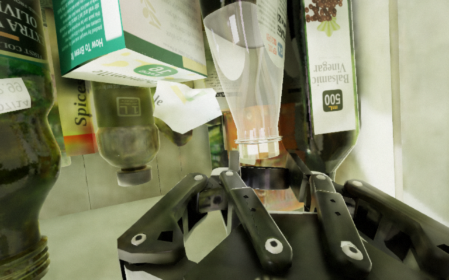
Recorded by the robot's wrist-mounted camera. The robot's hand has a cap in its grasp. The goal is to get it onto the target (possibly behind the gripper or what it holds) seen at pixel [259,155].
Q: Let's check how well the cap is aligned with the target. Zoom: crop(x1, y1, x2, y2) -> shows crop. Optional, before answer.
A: crop(210, 110, 310, 210)
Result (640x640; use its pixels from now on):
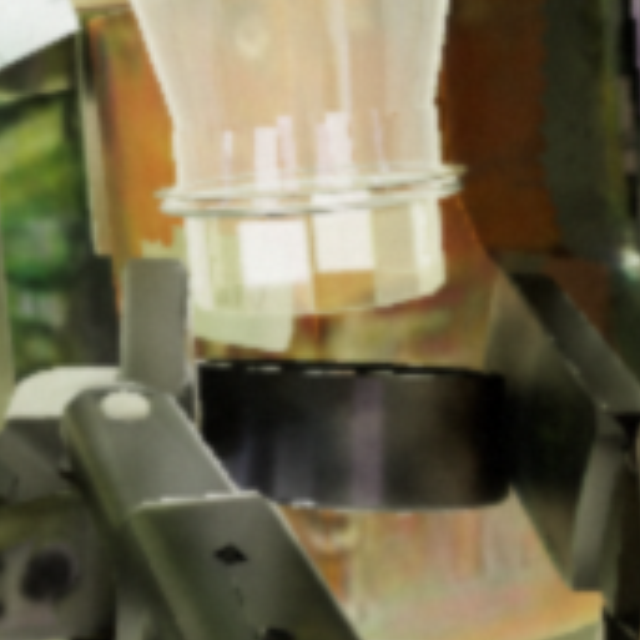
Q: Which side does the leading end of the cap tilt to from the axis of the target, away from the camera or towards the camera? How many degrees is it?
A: 10 degrees away
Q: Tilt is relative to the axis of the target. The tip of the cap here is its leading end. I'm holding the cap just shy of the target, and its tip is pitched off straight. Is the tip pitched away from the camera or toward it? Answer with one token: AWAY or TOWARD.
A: AWAY
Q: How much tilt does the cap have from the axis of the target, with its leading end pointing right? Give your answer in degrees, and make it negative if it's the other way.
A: +5
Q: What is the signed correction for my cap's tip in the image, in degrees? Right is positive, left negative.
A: -5°
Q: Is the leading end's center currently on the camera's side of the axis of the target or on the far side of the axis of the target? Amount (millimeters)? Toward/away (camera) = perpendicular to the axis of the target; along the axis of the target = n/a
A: Unclear from this view: probably between 19.0 mm to the camera's side and 6.0 mm to the camera's side. A closer look or another angle would help.
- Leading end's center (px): [342, 363]
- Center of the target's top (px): [316, 291]
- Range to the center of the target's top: 17.6 cm
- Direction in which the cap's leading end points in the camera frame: [0.02, -1.00, 0.08]
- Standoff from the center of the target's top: 6.8 mm
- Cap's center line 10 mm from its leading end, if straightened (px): [349, 442]
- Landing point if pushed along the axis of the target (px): [338, 309]
